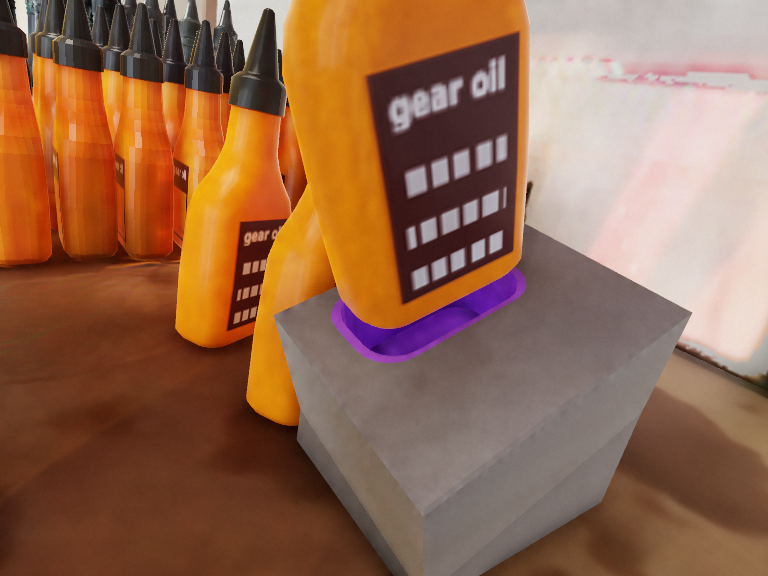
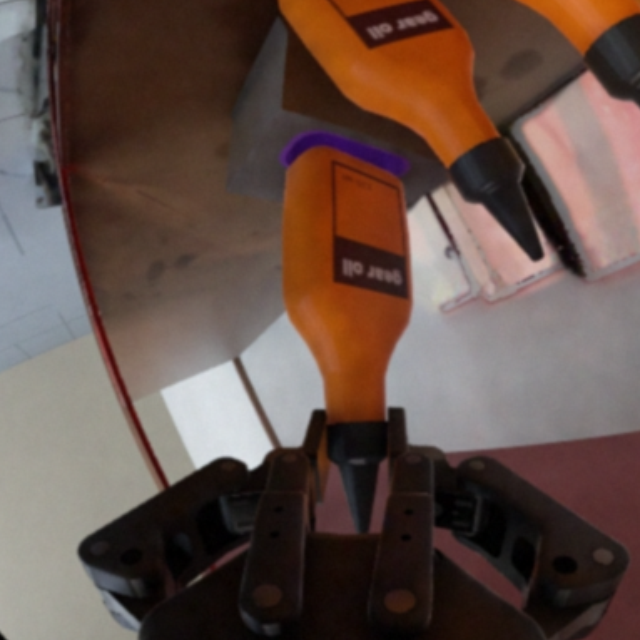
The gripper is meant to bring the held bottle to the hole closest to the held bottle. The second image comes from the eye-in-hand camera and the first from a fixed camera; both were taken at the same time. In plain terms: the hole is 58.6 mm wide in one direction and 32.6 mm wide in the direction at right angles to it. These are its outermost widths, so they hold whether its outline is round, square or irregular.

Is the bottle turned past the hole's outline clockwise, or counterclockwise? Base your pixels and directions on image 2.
clockwise

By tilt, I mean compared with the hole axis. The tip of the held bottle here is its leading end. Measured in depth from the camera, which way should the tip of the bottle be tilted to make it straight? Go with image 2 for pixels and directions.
Toward the camera

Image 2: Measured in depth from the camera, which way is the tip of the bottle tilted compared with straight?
Away from the camera
